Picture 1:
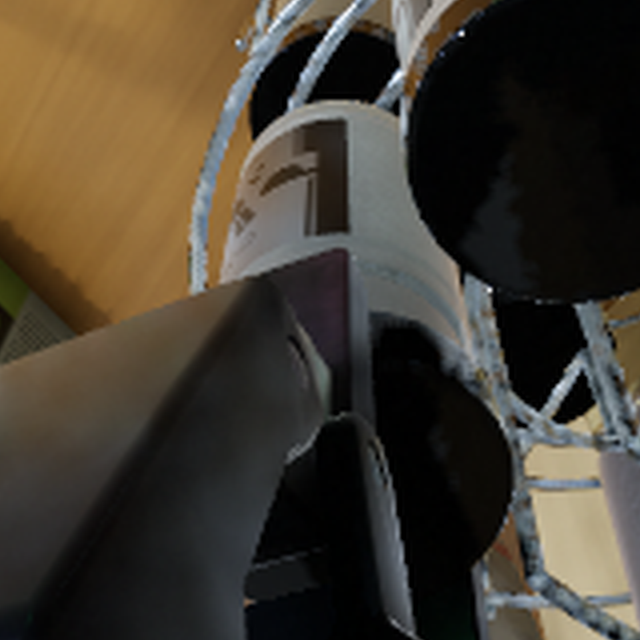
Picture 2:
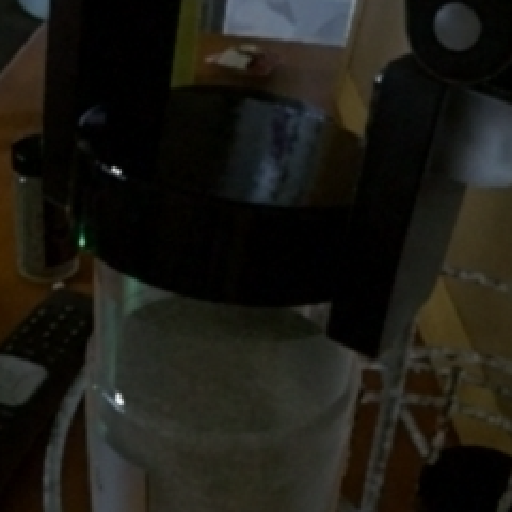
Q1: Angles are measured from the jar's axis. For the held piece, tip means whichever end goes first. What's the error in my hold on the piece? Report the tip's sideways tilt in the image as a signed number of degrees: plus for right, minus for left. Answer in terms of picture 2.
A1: -4°
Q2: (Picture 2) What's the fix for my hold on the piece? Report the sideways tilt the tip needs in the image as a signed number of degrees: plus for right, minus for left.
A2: 4°
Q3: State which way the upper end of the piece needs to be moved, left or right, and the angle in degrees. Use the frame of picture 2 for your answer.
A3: Left, 4 degrees
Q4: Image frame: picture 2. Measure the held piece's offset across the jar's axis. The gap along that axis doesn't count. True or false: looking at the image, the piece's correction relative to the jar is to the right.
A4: True
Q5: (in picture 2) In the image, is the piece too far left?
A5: Yes
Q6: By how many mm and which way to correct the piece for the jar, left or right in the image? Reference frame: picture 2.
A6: 1 mm right
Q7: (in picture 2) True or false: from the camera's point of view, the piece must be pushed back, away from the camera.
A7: False
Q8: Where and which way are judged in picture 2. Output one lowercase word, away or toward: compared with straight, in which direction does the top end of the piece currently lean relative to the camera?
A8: away
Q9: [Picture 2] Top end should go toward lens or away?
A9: toward
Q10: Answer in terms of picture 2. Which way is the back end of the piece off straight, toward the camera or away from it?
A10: Away from the camera, by 3°.
